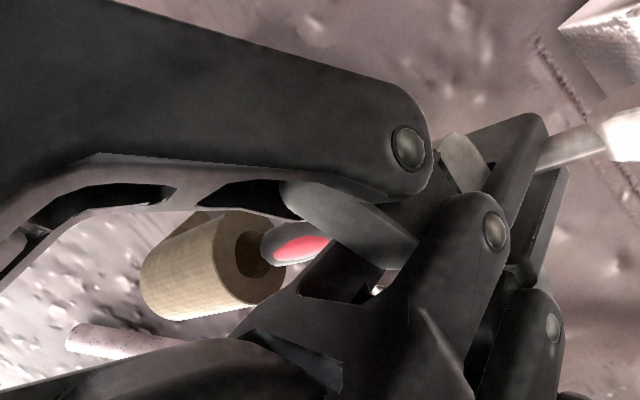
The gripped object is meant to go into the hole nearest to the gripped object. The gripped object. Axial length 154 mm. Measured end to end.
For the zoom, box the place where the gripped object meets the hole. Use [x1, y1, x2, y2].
[190, 170, 360, 340]
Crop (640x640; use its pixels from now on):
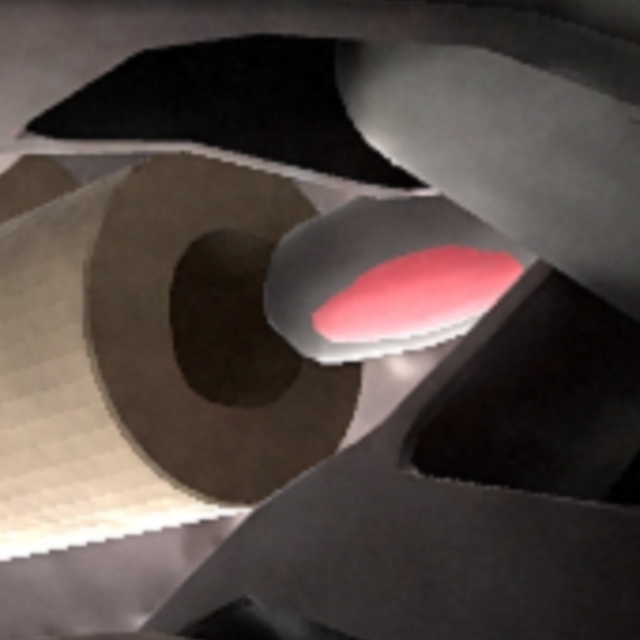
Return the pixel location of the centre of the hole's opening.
[241, 316]
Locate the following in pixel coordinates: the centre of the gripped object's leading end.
[295, 301]
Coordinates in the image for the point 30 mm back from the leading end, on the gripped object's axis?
[452, 247]
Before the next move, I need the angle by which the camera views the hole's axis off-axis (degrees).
44 degrees
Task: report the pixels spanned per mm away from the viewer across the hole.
6.1
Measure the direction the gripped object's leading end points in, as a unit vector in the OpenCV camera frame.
[-0.67, 0.30, 0.68]
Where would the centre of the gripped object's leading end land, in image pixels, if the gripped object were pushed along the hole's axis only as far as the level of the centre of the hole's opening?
[277, 307]
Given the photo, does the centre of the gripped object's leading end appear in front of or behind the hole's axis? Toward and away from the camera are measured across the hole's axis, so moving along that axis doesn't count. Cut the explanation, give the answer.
behind
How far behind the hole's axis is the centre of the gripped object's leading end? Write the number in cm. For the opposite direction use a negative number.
+0.62
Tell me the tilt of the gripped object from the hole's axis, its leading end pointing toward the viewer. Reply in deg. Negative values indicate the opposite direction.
-12
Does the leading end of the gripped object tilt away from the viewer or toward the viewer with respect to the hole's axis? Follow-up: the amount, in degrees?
away, 12 degrees
